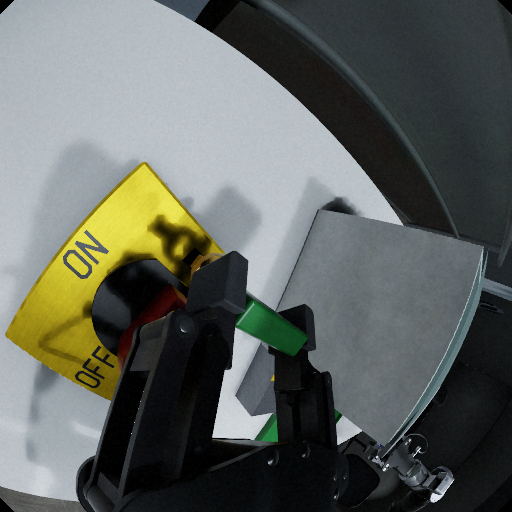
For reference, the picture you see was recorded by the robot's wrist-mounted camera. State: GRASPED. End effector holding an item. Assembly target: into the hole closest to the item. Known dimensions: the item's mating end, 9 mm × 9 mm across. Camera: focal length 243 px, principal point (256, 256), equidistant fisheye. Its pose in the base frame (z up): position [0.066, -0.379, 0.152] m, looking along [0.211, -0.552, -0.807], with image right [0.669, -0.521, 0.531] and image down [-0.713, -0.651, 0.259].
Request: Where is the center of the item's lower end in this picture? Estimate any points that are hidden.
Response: (199, 263)
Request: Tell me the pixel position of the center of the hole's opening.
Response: (194, 259)
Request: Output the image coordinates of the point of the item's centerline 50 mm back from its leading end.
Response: (239, 300)
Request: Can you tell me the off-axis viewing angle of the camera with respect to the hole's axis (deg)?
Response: 25 deg
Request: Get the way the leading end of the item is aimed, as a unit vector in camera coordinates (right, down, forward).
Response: [-0.52, -0.27, 0.81]
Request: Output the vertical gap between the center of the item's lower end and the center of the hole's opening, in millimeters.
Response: 15 mm
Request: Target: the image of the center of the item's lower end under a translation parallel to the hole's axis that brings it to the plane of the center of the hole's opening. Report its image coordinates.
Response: (191, 256)
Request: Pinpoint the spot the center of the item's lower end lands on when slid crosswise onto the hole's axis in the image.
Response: (202, 267)
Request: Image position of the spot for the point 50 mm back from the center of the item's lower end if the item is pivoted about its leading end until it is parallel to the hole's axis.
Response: (241, 299)
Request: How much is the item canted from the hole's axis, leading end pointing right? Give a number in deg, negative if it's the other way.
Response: 1
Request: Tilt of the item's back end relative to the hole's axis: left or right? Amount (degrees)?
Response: left, 1 deg
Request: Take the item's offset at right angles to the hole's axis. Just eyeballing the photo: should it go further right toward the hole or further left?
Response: It should go further right.
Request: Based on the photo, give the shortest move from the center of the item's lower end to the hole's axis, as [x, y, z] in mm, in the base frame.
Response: [-0.1, -3.2, 0.0]
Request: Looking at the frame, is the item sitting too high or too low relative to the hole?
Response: Too high
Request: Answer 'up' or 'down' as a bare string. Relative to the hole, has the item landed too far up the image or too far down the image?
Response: up
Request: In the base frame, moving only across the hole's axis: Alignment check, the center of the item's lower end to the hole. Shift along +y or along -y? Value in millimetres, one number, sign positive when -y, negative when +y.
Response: 3
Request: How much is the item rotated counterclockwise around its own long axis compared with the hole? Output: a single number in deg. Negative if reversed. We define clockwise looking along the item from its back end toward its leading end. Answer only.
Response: 8
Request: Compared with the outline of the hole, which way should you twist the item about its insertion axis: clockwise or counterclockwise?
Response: Twist it clockwise.
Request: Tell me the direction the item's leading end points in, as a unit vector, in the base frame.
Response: [0.02, 0.00, -1.00]
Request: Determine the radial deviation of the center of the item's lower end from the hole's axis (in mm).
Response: 3 mm
